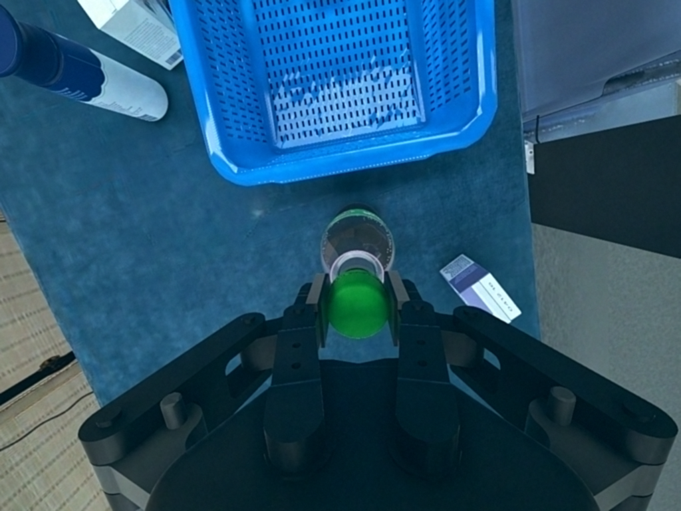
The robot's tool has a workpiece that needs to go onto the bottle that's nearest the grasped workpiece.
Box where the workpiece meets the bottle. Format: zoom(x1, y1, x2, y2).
zoom(300, 250, 400, 350)
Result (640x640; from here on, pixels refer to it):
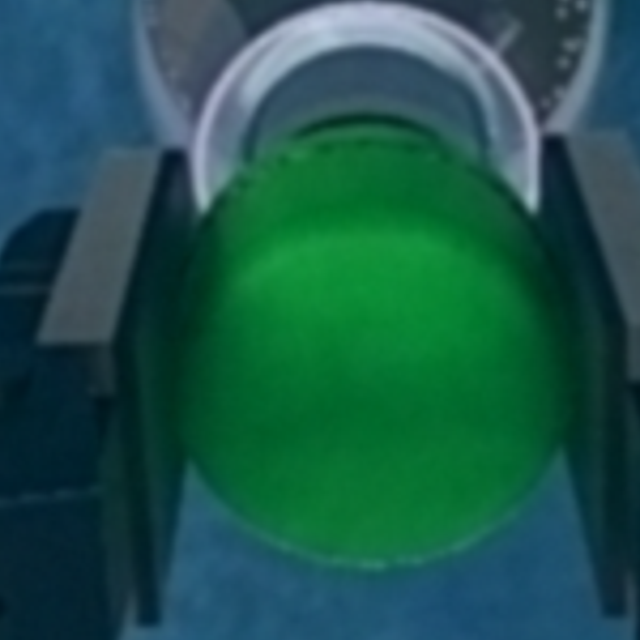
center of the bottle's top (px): (366, 232)
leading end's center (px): (367, 298)
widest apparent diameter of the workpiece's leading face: 375 px
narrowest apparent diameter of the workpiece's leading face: 336 px
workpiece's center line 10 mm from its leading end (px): (369, 357)
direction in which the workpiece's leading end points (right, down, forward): [0.03, -0.32, 0.95]
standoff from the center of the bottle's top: 11 mm
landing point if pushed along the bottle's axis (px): (367, 249)
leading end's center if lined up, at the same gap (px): (366, 279)
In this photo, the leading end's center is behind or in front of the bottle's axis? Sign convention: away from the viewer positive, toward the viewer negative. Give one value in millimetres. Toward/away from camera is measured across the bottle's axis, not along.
2
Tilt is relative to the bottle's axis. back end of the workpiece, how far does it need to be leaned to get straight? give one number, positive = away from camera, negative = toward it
-4°
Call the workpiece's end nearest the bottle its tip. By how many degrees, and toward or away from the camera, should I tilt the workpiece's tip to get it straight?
4 degrees, away from the camera.
